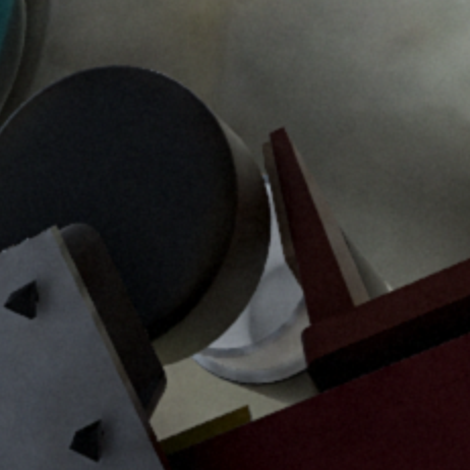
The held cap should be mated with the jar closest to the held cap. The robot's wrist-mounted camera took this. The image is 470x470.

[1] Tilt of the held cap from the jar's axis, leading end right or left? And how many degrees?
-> Left, 1 deg
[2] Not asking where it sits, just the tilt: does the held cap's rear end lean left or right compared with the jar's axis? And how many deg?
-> Right, 1 deg
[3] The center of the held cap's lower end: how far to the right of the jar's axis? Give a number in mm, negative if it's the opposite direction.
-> -4
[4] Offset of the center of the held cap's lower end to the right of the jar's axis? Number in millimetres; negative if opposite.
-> -4
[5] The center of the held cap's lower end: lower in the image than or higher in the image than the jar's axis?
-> Lower
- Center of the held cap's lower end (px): (143, 229)
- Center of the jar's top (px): (224, 258)
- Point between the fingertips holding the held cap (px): (179, 232)
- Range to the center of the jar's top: 20.1 cm
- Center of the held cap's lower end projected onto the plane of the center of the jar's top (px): (206, 271)
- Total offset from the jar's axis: 5 mm
